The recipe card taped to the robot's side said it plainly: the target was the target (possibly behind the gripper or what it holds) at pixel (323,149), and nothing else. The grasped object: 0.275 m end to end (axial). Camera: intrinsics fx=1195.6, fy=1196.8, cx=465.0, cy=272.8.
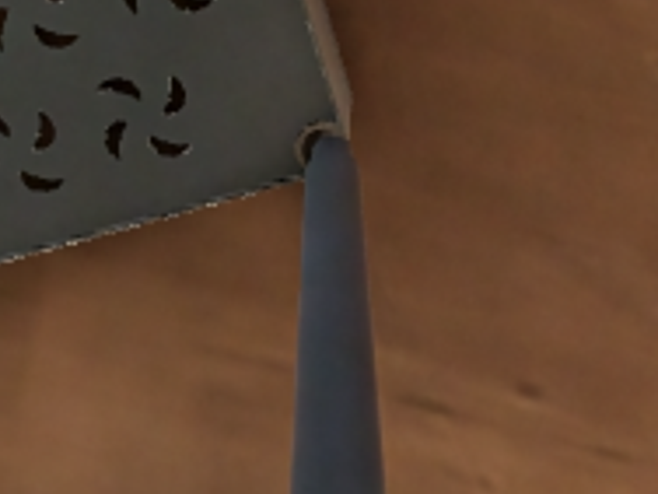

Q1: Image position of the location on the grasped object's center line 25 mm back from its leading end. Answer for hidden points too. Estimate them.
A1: (333, 182)

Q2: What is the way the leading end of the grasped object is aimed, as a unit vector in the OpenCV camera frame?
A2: [-0.11, -0.40, 0.91]

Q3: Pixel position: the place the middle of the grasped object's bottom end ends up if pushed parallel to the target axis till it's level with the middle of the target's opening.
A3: (332, 154)

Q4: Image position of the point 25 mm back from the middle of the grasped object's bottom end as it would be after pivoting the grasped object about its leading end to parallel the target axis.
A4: (333, 181)

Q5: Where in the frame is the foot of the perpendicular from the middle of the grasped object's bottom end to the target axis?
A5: (323, 150)

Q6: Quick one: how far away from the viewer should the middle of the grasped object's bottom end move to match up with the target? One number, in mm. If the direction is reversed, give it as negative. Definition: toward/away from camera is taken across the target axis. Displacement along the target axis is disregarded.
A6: -1.5

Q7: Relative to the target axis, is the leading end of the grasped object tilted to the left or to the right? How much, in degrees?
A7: 0°
